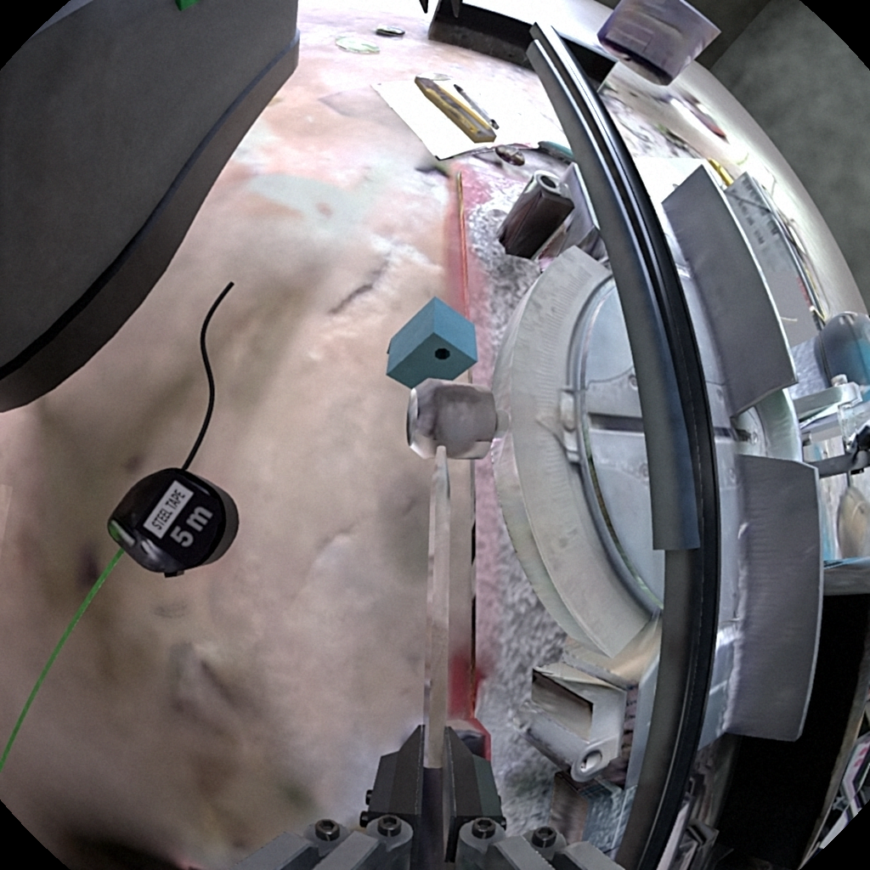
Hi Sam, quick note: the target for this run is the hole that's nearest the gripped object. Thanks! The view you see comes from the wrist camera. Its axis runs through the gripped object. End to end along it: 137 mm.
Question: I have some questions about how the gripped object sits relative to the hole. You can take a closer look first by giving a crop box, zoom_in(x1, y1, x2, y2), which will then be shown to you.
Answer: zoom_in(290, 210, 550, 470)
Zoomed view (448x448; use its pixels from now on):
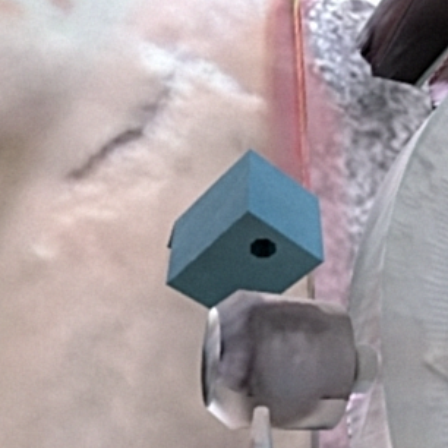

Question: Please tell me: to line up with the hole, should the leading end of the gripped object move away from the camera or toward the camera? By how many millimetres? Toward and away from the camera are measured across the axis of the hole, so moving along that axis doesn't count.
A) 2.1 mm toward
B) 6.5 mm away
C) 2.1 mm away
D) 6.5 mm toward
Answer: B
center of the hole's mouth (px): (262, 248)
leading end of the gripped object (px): (261, 410)
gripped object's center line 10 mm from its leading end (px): (260, 442)
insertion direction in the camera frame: [0.02, -0.81, 0.59]
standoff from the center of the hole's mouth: 71.7 mm
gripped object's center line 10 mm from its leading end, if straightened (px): (261, 441)
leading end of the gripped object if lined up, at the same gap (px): (261, 423)
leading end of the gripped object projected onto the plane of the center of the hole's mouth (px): (262, 234)
